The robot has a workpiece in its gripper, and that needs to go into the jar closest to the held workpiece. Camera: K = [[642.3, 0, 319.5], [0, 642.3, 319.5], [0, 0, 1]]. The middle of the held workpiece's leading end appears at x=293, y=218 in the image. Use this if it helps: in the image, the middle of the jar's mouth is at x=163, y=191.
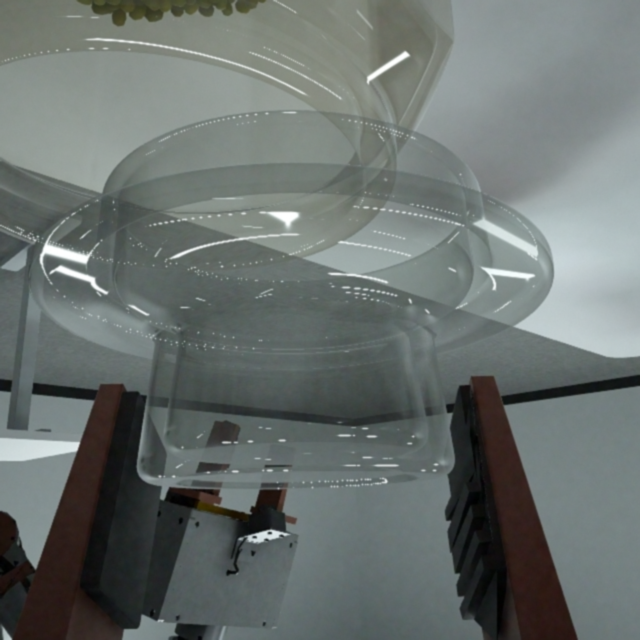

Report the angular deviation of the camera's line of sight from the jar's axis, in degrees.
63°
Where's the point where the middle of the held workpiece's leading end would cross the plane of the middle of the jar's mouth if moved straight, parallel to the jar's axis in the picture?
x=293, y=198
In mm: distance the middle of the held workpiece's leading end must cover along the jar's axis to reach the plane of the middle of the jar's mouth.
5 mm
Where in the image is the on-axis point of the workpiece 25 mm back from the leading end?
x=295, y=331
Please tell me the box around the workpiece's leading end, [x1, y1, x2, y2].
[101, 106, 480, 283]
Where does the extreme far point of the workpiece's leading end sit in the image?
x=278, y=283
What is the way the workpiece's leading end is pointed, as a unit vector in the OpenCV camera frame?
[-0.02, -0.95, 0.30]
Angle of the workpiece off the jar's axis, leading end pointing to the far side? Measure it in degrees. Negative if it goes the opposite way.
1
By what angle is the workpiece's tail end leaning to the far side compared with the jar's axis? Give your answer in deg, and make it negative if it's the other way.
-1
